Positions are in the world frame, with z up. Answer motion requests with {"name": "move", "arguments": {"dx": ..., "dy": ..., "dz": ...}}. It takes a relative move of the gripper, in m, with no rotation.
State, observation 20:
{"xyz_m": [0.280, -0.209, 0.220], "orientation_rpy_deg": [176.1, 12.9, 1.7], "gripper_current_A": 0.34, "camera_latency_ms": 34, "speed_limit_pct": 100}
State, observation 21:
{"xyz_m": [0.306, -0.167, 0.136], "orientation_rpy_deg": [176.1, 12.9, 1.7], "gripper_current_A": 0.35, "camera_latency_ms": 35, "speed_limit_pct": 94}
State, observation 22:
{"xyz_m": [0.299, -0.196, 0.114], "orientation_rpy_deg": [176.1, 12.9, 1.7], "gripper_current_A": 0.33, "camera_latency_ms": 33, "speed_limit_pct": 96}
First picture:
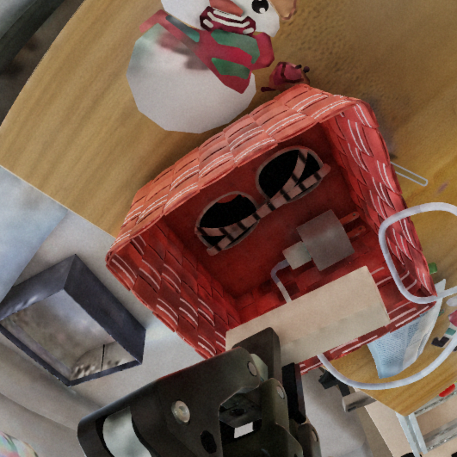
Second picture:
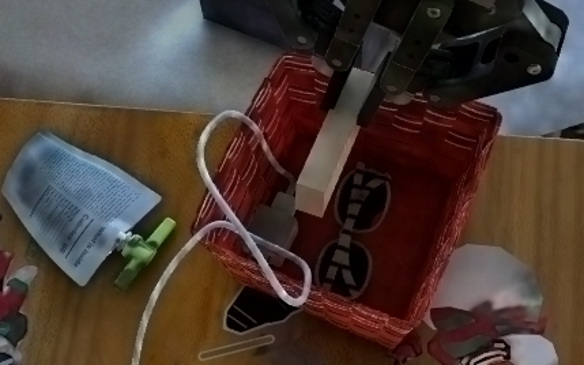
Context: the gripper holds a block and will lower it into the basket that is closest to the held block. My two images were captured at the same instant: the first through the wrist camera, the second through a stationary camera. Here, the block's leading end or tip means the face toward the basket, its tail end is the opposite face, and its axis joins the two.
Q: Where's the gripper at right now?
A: [0.299, -0.196, 0.114]

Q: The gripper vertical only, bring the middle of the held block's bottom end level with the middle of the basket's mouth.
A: {"name": "move", "arguments": {"dx": 0.000, "dy": 0.000, "dz": -0.016}}

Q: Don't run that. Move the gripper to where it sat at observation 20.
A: {"name": "move", "arguments": {"dx": -0.019, "dy": -0.013, "dz": 0.106}}
